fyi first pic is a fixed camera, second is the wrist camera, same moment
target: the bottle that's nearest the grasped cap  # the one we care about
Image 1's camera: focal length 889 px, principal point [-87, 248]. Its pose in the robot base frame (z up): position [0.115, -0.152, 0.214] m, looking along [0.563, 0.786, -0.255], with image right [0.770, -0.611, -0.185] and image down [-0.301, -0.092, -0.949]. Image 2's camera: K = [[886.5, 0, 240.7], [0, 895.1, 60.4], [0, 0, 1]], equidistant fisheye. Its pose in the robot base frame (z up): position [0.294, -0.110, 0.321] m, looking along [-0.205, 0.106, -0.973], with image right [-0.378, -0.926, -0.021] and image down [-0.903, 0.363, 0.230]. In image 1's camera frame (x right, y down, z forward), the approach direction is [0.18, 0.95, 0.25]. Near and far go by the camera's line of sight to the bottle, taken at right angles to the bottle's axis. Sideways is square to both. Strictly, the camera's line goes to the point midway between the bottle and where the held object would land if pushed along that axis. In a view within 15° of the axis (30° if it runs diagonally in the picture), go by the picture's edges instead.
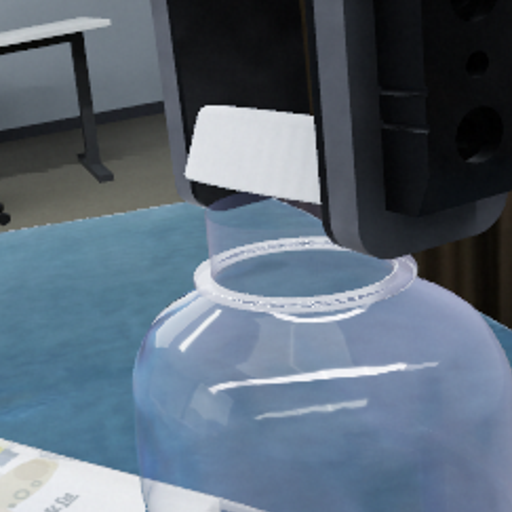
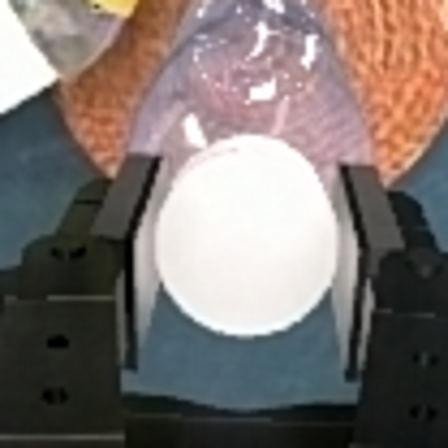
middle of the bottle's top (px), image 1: [299, 267]
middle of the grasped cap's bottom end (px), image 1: [295, 193]
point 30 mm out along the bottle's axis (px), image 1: [284, 67]
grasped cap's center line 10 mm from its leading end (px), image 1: [309, 125]
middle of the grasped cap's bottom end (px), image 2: [247, 238]
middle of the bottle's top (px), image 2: [246, 213]
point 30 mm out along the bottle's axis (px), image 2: [244, 287]
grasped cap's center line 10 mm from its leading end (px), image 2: [247, 245]
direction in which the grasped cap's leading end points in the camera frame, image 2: [0.01, 0.10, 1.00]
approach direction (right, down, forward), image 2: [0.02, -0.23, 0.97]
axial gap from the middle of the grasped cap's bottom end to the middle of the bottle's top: 12 mm
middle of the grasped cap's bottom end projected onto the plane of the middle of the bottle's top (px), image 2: [248, 213]
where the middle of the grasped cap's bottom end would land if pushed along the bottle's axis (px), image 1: [301, 267]
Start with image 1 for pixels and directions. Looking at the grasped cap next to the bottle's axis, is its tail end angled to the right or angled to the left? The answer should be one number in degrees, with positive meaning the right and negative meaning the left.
15
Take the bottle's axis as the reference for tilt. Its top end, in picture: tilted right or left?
right
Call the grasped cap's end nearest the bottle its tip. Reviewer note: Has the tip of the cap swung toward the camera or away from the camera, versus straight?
The tip has swung 11° toward the camera.
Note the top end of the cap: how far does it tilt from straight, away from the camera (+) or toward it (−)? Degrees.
11°
